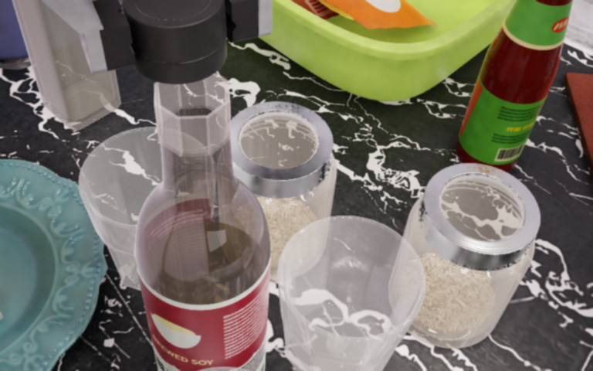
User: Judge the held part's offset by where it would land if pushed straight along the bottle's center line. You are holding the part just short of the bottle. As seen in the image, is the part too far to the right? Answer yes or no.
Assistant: No
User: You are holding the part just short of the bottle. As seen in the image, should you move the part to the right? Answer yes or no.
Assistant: Yes
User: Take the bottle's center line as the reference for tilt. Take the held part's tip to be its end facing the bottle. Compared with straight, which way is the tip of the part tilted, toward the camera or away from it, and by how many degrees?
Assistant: Toward the camera, 3°
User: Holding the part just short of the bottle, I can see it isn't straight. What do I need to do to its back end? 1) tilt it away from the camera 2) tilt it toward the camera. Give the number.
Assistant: 2
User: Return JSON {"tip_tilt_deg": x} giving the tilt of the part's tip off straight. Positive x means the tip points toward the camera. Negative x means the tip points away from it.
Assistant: {"tip_tilt_deg": 3}
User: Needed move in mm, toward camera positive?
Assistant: 4 mm
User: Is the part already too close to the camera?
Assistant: No
